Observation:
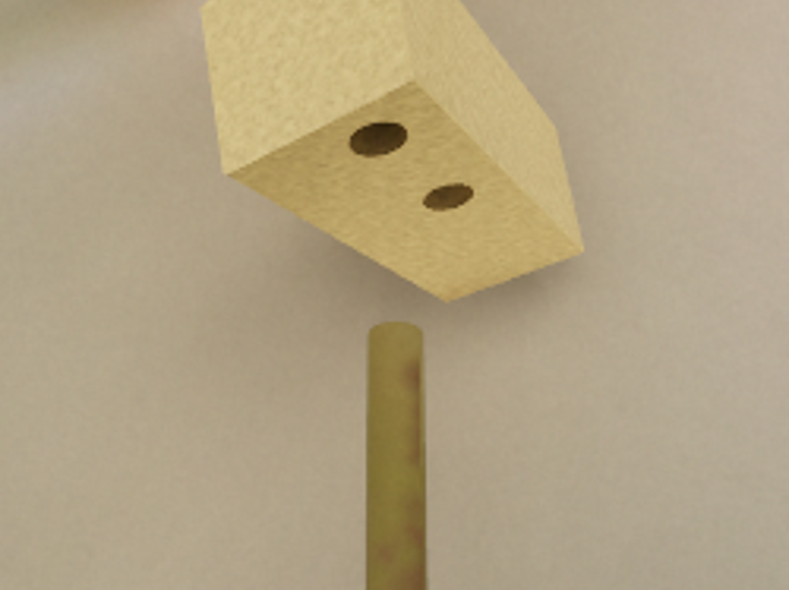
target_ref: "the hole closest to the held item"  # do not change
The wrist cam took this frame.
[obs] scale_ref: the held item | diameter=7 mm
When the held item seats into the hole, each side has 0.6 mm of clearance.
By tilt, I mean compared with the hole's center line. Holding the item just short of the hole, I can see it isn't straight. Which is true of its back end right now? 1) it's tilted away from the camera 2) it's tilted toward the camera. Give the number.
2
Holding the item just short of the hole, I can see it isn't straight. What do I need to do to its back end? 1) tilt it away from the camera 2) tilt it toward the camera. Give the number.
1
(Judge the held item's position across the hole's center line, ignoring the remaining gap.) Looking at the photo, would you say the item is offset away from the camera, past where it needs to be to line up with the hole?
No
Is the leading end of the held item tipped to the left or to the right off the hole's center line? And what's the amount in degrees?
Right, 9°
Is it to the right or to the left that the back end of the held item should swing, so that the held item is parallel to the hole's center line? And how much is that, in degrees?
Right, 9°
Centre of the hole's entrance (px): x=378, y=139
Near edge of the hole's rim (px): x=375, y=122
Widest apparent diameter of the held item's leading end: 57 px
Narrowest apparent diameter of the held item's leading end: 24 px
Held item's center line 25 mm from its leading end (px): x=396, y=533
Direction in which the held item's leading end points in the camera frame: [0.00, -0.95, 0.30]
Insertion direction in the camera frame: [-0.17, -0.96, 0.21]
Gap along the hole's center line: 29.7 mm
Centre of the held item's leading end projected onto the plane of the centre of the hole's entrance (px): x=357, y=118
